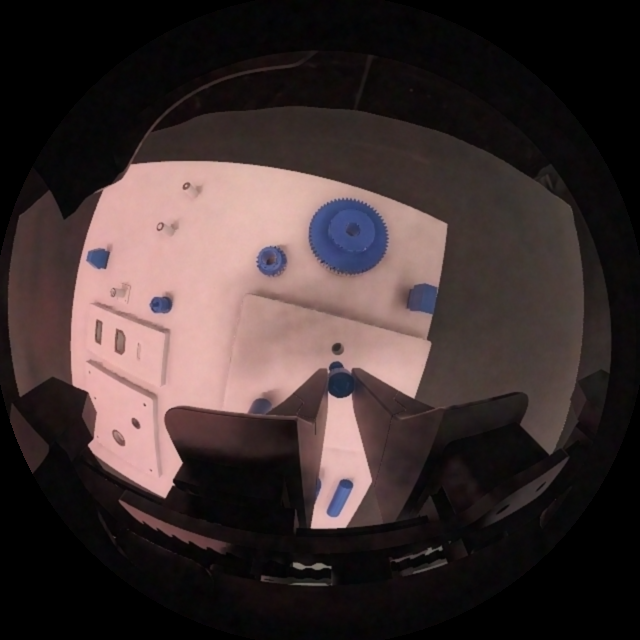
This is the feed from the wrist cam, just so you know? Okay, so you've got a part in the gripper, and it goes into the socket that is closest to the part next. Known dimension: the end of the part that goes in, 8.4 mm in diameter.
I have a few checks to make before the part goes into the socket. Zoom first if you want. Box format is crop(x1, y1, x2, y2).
crop(270, 310, 370, 410)
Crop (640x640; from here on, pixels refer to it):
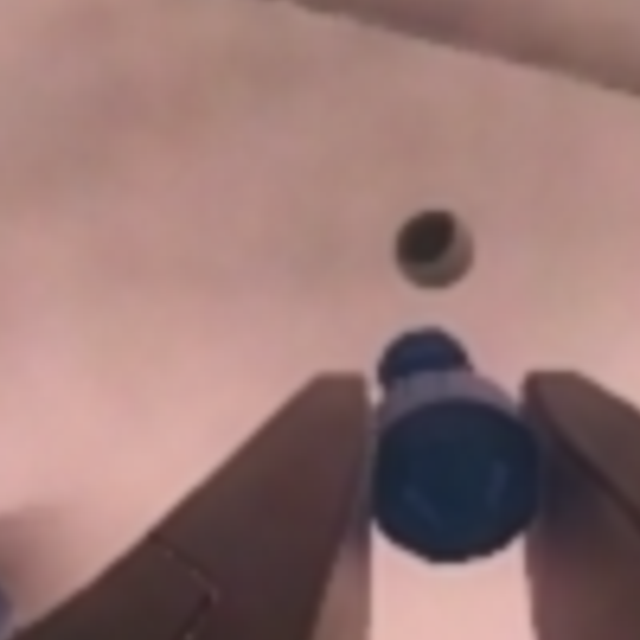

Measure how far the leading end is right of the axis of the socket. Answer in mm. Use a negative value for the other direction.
-6

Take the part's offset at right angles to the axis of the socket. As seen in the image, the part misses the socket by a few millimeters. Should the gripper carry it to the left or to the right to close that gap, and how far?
To the right, 6 mm

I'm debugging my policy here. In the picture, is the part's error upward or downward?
Downward

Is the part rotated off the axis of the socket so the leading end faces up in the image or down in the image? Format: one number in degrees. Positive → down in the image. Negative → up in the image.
-2

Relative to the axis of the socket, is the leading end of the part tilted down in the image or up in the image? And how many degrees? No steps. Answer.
up, 2 degrees

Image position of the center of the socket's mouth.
(434, 250)

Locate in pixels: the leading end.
(423, 370)

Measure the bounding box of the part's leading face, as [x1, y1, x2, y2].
[377, 326, 469, 414]

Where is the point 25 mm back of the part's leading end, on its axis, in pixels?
(452, 470)

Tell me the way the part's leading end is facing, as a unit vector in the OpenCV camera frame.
[-0.01, -0.08, 1.00]

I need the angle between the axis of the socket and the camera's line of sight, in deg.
14 degrees

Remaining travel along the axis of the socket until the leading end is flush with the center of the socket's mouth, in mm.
Hard to tell when looking along the axis: about 22 to 39 mm. A look from the side would help.

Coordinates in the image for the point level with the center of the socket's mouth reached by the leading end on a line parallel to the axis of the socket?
(380, 289)
